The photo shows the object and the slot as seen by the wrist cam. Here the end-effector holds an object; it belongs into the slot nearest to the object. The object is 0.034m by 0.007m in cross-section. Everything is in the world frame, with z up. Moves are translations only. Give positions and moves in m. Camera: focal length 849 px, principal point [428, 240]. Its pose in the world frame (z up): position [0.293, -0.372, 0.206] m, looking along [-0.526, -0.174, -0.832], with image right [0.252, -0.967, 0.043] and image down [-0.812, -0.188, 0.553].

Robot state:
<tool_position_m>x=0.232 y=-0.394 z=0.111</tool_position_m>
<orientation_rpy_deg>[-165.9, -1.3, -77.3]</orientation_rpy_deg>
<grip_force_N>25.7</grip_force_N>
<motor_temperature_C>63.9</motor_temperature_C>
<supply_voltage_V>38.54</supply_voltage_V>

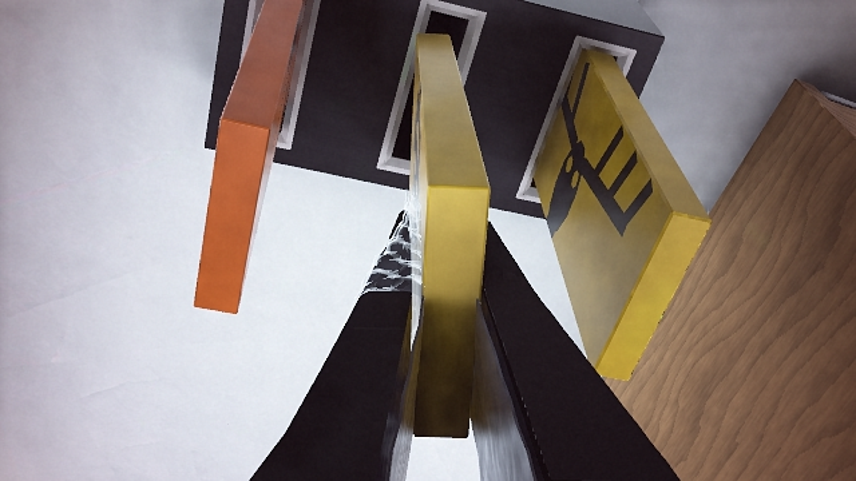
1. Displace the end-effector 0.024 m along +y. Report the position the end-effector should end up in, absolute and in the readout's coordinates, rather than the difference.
x=0.232 y=-0.370 z=0.111

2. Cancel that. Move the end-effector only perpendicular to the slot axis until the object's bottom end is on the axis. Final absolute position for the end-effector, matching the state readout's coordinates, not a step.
x=0.234 y=-0.394 z=0.111
